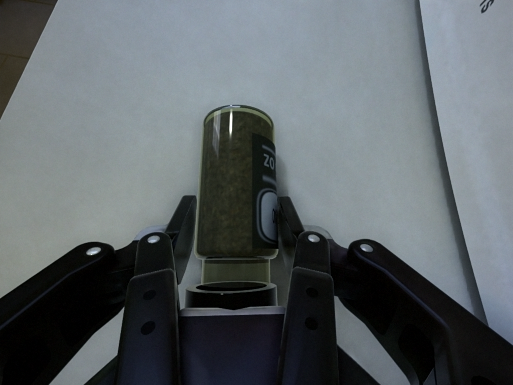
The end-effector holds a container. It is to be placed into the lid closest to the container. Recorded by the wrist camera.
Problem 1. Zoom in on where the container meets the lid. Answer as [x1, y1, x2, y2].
[100, 100, 360, 360]
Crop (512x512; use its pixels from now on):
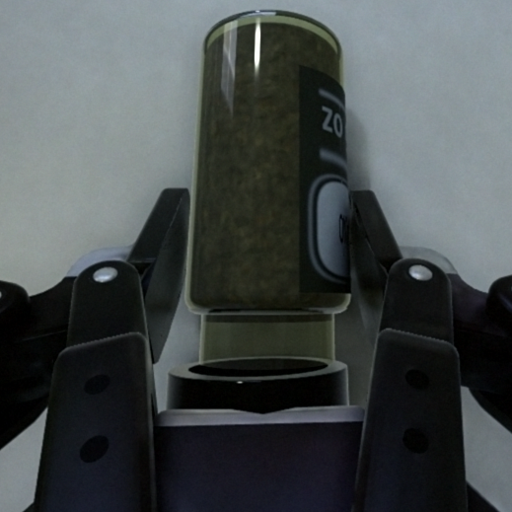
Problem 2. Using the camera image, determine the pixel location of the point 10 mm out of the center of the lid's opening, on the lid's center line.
(259, 324)
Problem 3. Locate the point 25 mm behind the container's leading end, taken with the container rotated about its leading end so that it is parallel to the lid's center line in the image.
(268, 262)
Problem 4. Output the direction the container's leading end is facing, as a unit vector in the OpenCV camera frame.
[0.01, 0.96, -0.26]
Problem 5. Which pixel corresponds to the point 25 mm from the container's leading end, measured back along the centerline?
(269, 262)
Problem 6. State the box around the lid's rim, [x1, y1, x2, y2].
[187, 358, 327, 376]
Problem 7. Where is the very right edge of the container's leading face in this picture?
(334, 359)
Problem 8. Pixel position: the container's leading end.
(267, 360)
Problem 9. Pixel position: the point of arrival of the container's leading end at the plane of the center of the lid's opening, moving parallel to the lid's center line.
(267, 365)
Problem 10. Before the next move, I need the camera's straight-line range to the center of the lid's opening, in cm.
12.4 cm
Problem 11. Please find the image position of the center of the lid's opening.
(259, 366)
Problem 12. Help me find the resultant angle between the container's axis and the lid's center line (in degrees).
1
